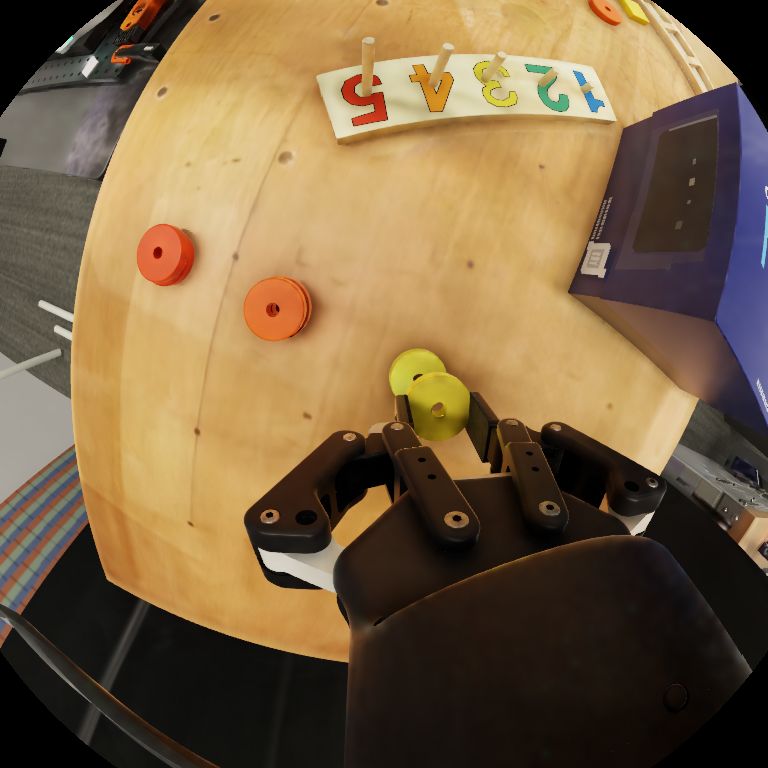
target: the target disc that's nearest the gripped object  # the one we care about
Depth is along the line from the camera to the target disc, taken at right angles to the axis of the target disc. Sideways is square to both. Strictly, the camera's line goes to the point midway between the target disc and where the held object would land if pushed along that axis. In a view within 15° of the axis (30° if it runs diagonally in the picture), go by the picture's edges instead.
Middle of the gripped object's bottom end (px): (436, 404)
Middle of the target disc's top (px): (419, 379)
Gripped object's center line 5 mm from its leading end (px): (437, 407)
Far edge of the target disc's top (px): (432, 403)
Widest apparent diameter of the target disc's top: 58 px
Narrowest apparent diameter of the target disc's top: 54 px
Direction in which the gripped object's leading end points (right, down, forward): [-0.01, -0.24, 0.97]
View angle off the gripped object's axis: 20°
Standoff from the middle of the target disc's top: 26.4 mm
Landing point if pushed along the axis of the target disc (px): (426, 388)

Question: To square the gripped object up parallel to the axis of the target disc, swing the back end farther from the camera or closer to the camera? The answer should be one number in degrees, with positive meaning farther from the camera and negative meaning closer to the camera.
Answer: 5

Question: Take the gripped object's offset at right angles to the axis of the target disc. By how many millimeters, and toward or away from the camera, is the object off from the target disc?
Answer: 7.5 mm away from the camera.
